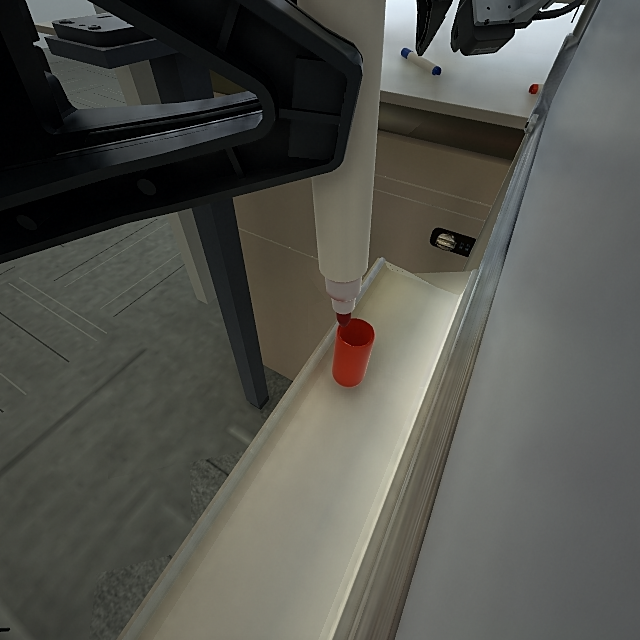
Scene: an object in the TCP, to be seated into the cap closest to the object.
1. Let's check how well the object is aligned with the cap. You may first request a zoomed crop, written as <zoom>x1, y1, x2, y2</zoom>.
<zoom>260, 240, 430, 410</zoom>
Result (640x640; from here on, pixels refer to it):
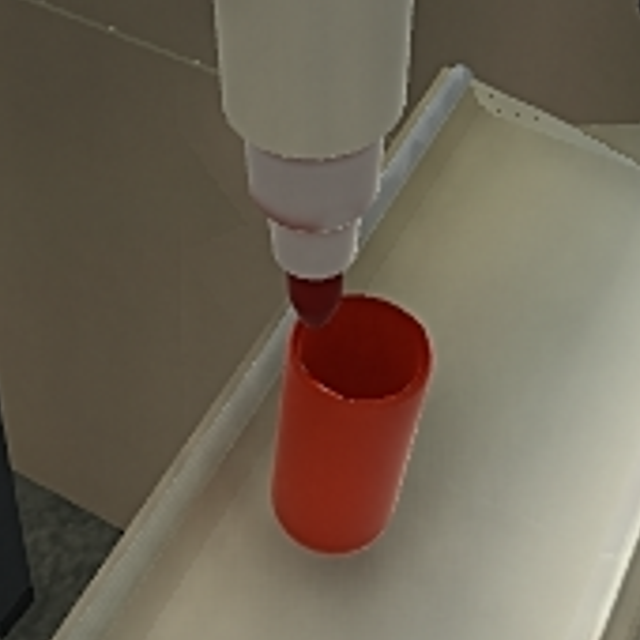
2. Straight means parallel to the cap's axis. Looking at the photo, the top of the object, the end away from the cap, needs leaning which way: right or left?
right
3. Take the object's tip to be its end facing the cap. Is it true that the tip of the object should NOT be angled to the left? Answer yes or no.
no
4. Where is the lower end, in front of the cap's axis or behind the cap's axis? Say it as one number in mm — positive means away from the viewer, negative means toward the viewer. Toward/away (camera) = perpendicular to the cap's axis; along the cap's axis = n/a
-1
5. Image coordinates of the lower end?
(315,322)
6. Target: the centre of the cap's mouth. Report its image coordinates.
(361,347)
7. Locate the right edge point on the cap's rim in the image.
(422,356)
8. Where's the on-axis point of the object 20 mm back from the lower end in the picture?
(313,103)
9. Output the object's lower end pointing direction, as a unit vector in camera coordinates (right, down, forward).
[0.06, 0.66, 0.75]
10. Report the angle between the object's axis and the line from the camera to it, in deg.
40.5°
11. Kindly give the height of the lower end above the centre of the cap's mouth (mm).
3 mm
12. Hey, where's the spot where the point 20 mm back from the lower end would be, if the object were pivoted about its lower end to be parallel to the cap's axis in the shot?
(339,105)
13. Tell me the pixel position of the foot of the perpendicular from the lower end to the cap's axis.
(365,321)
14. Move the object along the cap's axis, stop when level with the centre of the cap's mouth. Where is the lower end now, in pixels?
(312,349)
